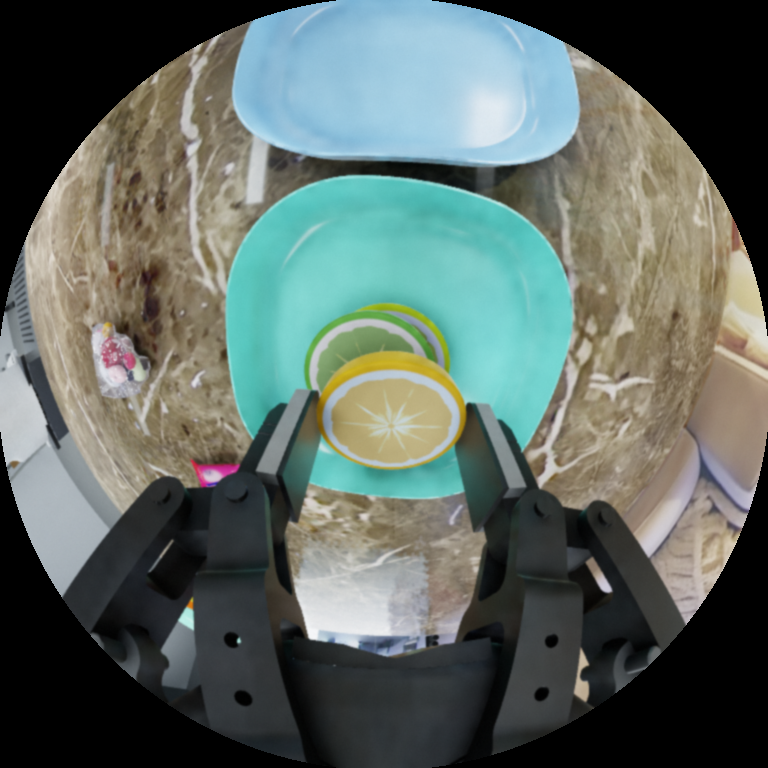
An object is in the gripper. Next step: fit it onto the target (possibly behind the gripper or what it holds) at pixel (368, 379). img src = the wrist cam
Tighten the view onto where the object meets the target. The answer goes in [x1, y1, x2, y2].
[220, 220, 510, 510]
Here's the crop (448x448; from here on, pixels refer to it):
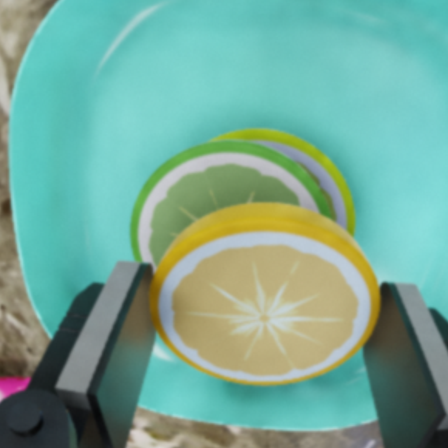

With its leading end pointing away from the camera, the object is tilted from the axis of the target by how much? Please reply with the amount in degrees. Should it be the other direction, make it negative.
-10

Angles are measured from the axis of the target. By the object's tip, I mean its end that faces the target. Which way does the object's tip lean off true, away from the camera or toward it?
Toward

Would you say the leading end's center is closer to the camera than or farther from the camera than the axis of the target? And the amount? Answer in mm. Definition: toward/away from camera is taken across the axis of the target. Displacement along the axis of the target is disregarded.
Farther, 7 mm

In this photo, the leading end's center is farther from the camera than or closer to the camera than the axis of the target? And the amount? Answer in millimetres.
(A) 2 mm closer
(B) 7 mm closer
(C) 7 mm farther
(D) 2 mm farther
C

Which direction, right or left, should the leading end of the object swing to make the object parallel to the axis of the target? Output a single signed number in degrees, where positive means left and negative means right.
-1

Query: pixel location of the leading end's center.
(264, 293)

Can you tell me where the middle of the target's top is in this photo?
(230, 246)

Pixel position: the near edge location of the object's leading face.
(275, 200)

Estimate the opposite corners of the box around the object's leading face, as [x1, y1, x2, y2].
[158, 200, 369, 359]

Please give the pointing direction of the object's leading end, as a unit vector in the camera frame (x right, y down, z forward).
[0.02, -0.60, 0.80]

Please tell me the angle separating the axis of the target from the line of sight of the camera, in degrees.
26 degrees

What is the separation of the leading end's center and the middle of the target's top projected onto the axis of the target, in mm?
9 mm

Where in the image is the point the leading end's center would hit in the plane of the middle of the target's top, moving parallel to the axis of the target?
(264, 273)

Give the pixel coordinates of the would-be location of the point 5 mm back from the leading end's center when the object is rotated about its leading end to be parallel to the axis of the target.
(264, 305)
